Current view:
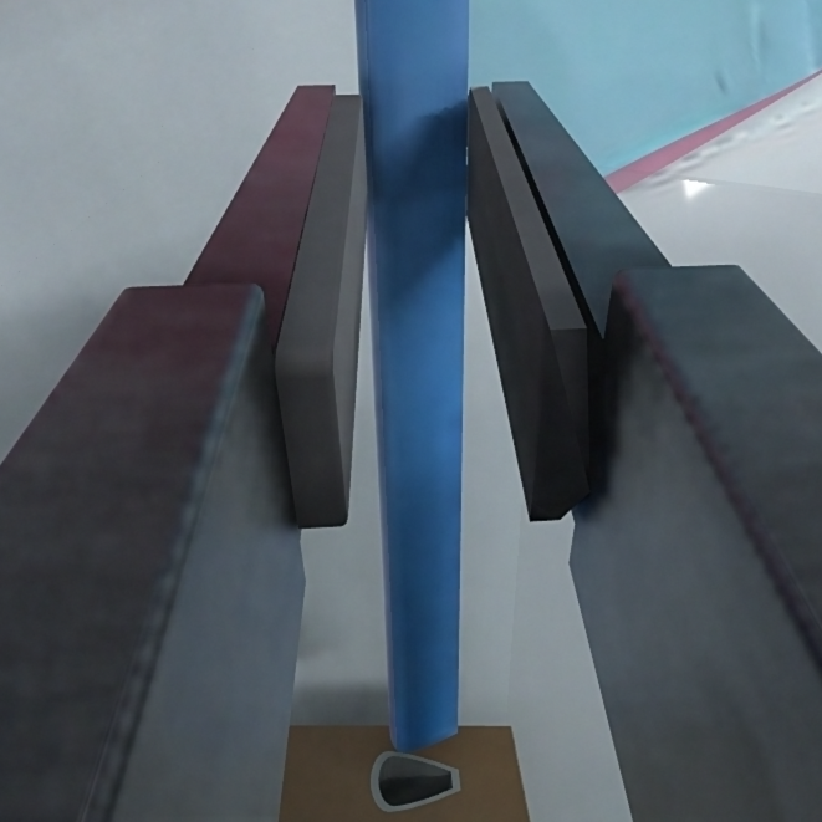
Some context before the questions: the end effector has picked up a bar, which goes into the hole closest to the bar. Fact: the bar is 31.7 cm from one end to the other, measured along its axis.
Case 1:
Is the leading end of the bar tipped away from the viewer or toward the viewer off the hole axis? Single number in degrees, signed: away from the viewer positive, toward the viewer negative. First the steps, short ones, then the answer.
Leading end at (423, 728)
50 mm back along its center line: (420, 543)
If it were straight, that would be at (449, 492)
The difference has a component of 45.2 px toward the viewer
At about 3.73 px/mm, that's 45.2 / 3.73 = 12.1 mm
Its tail end leans asin(12.1 / 50) = 14° that way, so its leading end points away from the viewer
Answer: 14

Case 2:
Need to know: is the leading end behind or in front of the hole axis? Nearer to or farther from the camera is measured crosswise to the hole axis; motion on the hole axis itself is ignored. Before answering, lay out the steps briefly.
Leading end at (423, 728), hole at (415, 780)
Gap along the axis ≈ 17.5 mm
Pushed straight in, it lands at (415, 803)
Its miss has a component of 23.5 px toward the viewer
Scale that way ≈ 5.29 px/mm
Offset = 23.5 / 5.29 = 4.4 mm
Answer: In front

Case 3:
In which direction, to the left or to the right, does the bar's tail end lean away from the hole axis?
Left
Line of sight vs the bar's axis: 28°
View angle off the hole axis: 39°
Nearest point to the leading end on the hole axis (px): (423, 706)
